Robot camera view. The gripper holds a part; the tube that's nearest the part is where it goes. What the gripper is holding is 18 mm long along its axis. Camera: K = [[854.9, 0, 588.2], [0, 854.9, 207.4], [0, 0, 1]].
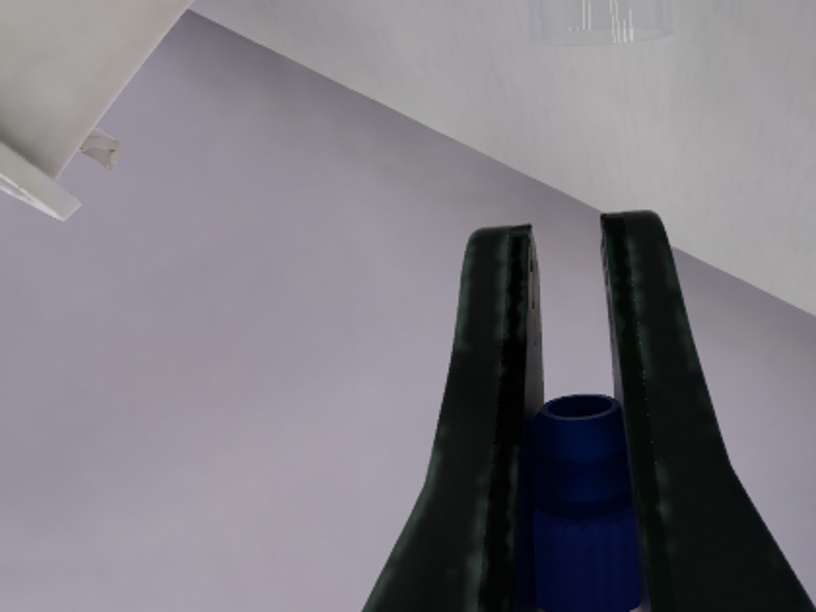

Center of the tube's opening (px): [602, 36]
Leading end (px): [579, 406]
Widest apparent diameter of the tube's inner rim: 124 px
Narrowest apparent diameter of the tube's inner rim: 15 px
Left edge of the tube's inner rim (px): [539, 41]
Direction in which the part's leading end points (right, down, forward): [-0.07, -0.99, -0.09]
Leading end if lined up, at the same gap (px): [627, 431]
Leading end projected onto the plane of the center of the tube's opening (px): [555, 50]
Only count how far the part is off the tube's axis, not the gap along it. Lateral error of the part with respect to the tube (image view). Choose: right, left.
Left
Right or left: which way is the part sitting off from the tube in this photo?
left
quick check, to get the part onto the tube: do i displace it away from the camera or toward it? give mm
toward the camera, 8 mm
